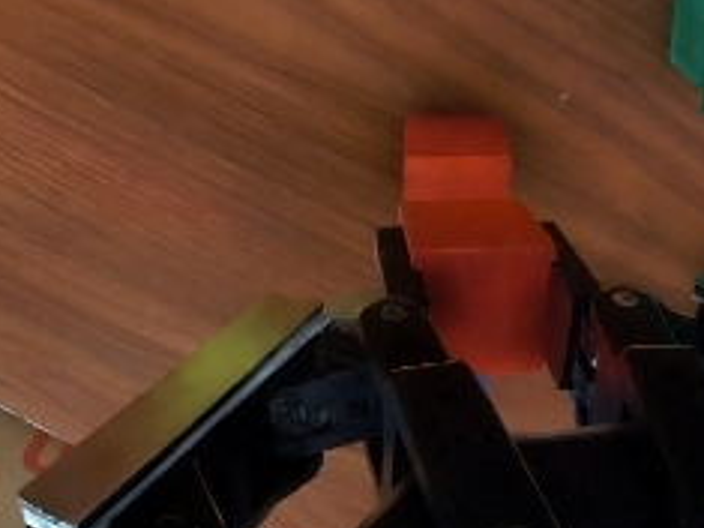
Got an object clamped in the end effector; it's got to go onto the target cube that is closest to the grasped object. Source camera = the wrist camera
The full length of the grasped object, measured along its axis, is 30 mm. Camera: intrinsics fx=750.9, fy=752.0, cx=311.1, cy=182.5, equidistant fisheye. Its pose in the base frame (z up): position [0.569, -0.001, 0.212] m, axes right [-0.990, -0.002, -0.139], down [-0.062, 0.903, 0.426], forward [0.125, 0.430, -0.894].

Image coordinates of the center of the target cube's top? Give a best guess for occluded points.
(455,205)
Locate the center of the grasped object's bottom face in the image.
(457,256)
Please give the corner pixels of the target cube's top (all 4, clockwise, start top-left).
(403,153), (512,156), (503,254), (401,251)
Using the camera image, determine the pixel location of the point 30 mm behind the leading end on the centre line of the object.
(483,313)
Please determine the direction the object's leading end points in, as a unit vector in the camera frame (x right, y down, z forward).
[0.01, -0.29, 0.96]
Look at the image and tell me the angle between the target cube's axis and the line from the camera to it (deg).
27 degrees
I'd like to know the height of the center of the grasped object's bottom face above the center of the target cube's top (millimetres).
28.1 mm
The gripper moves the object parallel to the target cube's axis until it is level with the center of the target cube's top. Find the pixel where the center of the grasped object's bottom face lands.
(454,203)
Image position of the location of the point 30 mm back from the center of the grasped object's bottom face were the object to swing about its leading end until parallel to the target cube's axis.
(462,332)
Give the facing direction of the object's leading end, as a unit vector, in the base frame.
[0.13, 0.15, -0.98]
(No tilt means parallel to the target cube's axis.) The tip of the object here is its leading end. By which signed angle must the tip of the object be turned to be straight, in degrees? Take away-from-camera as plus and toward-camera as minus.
-8°
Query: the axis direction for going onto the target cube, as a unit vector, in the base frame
[0.00, 0.00, -1.00]
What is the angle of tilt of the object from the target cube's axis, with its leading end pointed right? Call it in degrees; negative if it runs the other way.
-9
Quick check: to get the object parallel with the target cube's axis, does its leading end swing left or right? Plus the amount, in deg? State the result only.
right, 9 degrees
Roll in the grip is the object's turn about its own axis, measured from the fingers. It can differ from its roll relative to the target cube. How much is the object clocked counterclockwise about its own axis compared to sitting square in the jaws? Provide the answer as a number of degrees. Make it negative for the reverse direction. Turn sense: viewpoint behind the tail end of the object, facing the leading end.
-1
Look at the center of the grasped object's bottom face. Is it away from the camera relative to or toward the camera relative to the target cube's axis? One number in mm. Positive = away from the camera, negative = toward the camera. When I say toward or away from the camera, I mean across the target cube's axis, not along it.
-0.7
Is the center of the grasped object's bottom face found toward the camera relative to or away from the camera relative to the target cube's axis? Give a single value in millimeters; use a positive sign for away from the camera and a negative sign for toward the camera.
-0.7
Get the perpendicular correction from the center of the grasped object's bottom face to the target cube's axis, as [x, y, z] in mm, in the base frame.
[-0.3, 0.7, 0.0]
